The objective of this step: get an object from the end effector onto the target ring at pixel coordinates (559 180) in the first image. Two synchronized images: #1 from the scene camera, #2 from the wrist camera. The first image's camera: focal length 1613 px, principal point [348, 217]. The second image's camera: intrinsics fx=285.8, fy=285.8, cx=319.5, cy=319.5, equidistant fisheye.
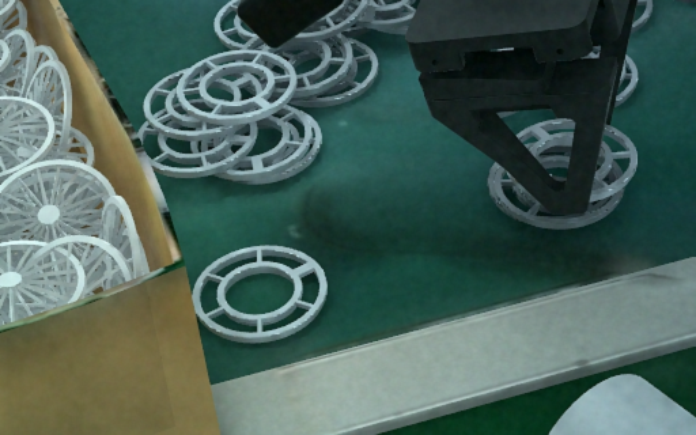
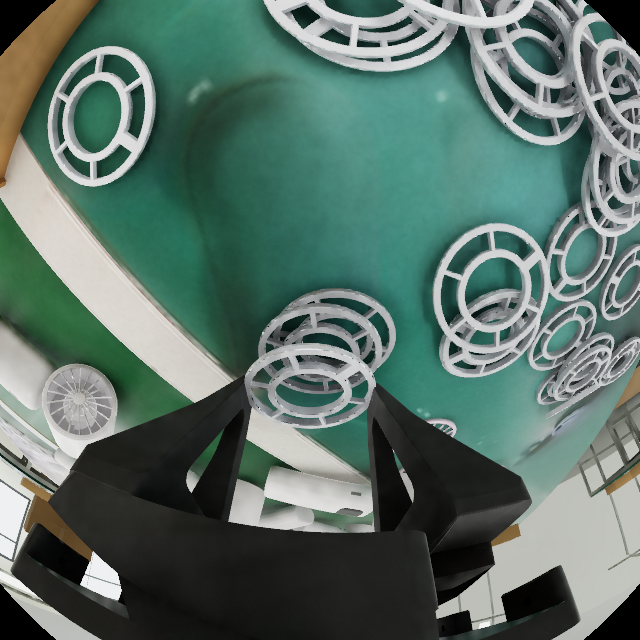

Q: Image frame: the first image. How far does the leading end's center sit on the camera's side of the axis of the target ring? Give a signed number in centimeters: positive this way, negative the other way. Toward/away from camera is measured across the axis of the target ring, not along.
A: 0.48

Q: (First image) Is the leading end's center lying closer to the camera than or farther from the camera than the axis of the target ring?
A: closer

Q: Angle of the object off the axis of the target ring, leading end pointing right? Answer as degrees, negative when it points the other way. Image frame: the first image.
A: 0

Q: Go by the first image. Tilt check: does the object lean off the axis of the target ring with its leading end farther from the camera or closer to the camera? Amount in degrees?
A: closer, 1 degree

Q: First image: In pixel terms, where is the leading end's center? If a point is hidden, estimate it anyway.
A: [570, 165]

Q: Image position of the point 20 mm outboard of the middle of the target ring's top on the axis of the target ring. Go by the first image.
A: [559, 141]

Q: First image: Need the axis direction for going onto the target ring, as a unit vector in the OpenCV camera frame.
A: [0.08, 0.76, 0.64]

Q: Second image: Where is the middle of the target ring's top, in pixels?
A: [320, 357]

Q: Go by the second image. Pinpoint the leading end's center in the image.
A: [309, 387]

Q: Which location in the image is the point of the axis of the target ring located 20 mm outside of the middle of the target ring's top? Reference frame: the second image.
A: [320, 396]

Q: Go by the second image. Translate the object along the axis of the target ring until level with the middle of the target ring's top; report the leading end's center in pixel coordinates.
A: [310, 365]

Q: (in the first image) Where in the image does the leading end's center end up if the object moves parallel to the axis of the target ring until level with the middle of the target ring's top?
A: [570, 188]
